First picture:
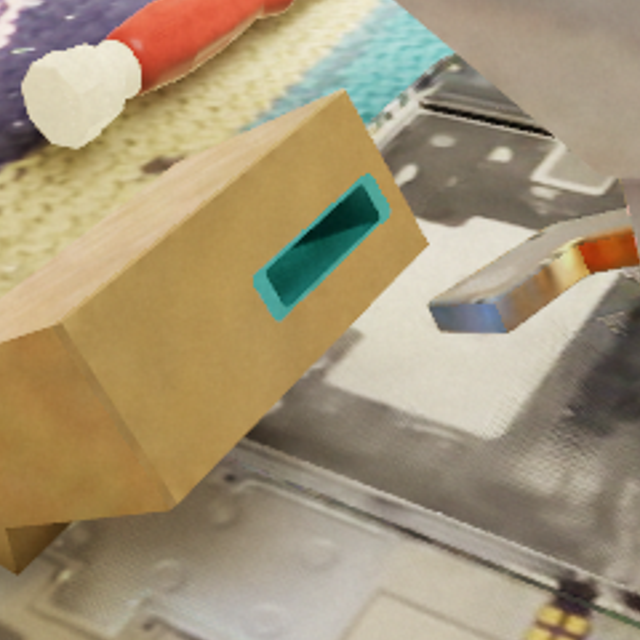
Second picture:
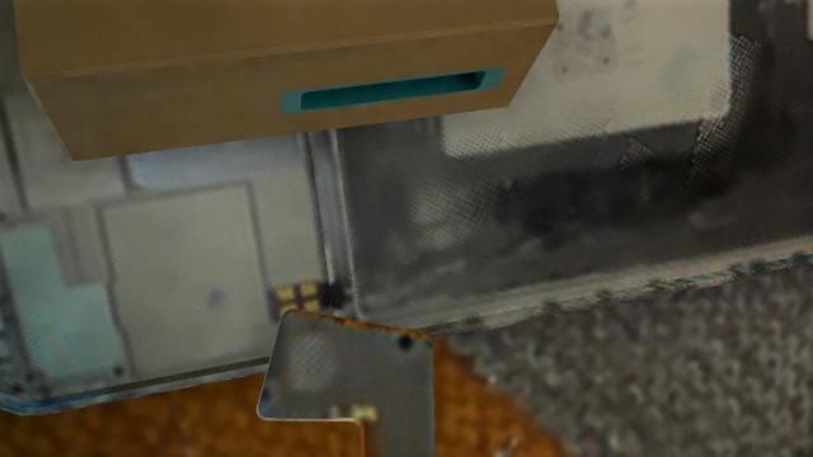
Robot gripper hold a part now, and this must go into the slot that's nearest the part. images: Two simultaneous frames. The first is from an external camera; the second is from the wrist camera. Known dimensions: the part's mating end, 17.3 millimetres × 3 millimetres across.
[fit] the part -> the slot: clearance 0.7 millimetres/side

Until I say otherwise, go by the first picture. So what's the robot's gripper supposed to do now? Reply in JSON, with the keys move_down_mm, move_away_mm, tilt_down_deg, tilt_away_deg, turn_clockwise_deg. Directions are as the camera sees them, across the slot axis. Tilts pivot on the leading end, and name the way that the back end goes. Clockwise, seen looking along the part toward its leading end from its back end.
{"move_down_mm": -7.6, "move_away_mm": 5.1, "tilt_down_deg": -3, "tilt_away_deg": 12, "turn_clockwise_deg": -6}
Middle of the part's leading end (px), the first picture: (483, 281)
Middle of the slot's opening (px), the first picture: (325, 243)
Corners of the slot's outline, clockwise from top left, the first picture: (263, 272), (362, 182), (381, 217), (286, 309)
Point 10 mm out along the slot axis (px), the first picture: (400, 219)
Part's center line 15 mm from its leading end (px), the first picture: (618, 259)
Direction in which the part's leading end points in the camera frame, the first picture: [-0.46, 0.03, 0.89]
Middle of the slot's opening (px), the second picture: (393, 90)
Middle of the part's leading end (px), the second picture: (353, 315)
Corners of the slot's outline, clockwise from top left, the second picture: (301, 92), (487, 70), (478, 88), (300, 110)
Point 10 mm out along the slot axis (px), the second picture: (412, 183)
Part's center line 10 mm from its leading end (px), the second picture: (349, 417)
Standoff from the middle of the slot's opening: 21.0 mm
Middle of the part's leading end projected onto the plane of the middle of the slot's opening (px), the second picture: (318, 120)
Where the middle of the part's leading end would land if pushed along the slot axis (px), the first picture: (312, 325)
